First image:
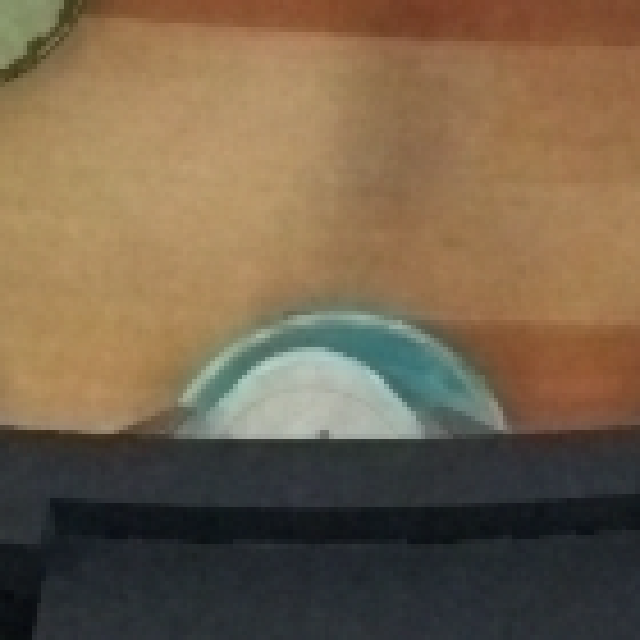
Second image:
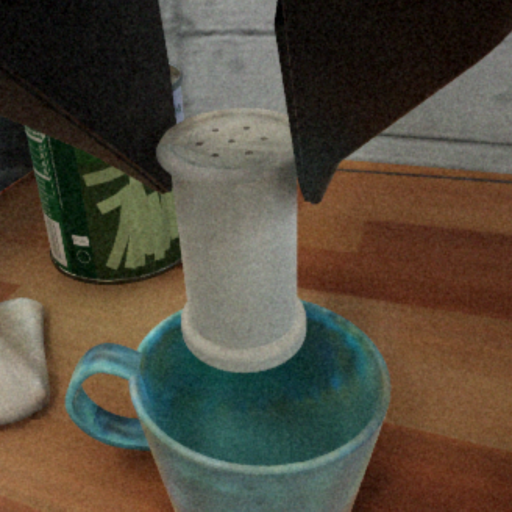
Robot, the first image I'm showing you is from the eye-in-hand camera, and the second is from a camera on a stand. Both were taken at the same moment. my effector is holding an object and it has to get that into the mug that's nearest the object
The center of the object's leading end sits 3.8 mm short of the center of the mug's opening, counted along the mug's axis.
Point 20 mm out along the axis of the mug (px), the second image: (252,295)
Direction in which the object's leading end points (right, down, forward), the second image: [0.14, 0.82, 0.55]
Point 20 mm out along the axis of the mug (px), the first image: (339,492)
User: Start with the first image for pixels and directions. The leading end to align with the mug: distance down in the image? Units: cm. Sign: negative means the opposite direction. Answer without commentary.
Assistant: 0.8
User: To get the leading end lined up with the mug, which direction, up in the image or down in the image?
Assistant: Down
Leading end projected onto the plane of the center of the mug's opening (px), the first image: (310,436)
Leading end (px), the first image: (310,436)
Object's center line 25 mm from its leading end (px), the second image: (237,245)
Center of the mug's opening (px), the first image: (337,484)
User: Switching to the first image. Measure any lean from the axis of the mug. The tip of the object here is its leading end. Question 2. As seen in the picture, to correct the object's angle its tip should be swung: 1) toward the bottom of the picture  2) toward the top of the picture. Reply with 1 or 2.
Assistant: 1
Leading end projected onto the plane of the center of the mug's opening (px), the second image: (243,340)
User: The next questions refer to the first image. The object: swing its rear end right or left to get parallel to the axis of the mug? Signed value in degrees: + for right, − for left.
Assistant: -0.4
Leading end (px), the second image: (243,328)
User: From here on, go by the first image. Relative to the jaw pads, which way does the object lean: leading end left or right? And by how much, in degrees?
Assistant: Can't tell exactly from this view: probably between 36.0° left and 43.0° right. A closer look or another angle would help.
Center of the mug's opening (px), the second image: (254,366)
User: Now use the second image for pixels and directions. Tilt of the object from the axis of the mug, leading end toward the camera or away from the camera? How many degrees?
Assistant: 5.4° away
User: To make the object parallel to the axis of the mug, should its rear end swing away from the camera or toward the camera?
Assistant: Away
